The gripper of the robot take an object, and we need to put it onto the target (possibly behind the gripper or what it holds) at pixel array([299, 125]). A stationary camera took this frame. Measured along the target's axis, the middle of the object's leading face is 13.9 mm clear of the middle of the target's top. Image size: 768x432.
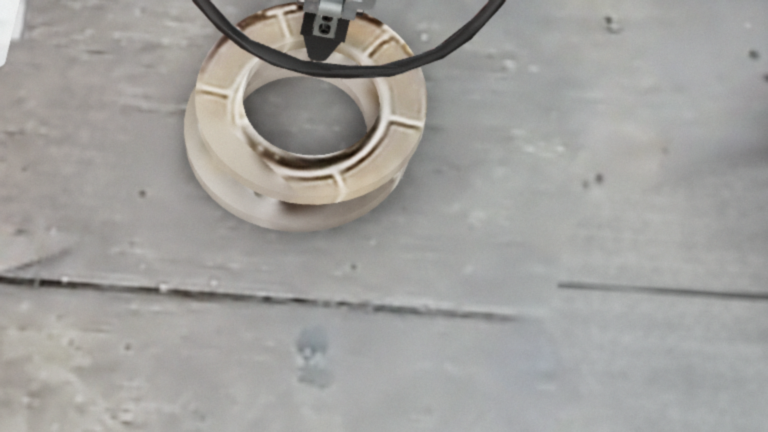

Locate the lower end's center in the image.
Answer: (311, 105)
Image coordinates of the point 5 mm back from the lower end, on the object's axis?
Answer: (311, 99)
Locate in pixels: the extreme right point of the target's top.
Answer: (414, 125)
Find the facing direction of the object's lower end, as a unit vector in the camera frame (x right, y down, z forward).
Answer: [-0.04, 0.51, 0.86]
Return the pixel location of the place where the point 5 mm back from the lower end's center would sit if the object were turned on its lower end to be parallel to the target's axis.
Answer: (311, 99)
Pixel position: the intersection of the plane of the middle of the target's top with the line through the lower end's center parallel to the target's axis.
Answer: (311, 121)
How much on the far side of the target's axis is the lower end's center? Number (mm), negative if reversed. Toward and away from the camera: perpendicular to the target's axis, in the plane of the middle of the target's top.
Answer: 1.8
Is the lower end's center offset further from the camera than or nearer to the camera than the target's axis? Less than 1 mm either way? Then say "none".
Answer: further
